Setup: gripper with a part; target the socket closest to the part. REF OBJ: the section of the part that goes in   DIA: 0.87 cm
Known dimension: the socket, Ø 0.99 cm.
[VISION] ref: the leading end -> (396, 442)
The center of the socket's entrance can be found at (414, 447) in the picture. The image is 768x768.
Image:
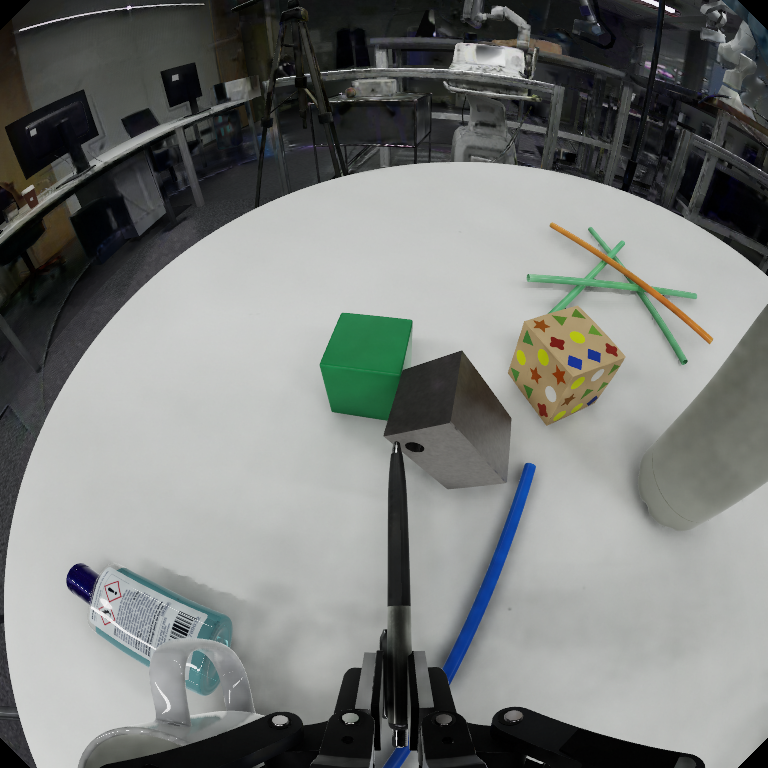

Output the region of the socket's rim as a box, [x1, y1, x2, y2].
[405, 442, 424, 452]

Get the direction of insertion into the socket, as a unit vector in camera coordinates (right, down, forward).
[0.25, -0.76, 0.60]

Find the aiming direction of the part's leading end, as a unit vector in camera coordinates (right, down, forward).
[0.00, -0.75, 0.66]

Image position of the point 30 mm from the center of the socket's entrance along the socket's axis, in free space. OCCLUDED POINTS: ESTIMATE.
(401, 502)

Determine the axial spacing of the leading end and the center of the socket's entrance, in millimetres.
3.4 mm

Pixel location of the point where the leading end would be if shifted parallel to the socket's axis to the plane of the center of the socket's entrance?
(398, 436)

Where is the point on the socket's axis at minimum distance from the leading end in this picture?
(413, 453)

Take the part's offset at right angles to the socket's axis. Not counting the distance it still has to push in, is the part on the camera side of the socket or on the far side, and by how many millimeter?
On the camera side, 6.4 mm.

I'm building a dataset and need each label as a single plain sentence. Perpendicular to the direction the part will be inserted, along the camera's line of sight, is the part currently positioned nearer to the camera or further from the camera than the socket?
It is positioned nearer to the camera.

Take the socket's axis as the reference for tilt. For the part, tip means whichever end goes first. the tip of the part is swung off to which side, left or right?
left

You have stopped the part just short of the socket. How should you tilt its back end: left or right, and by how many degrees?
Left, 14°

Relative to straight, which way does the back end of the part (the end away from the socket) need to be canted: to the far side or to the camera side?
Far side

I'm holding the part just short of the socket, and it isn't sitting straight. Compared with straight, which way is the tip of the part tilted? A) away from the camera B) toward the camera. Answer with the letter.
A
